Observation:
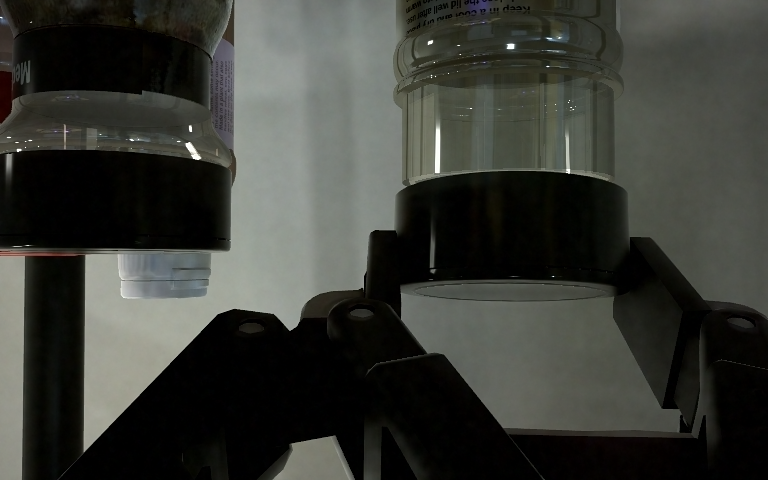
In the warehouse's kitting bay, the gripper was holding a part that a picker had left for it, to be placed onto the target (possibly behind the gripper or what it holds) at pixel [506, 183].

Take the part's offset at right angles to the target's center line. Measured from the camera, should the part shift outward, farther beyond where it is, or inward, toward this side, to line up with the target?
Outward

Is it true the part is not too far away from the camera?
Yes

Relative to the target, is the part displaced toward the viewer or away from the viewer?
Toward the viewer

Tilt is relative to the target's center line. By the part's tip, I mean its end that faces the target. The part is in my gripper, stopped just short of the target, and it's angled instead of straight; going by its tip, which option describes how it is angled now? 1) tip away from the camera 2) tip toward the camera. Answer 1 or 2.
1

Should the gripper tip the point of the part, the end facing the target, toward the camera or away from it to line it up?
Toward the camera
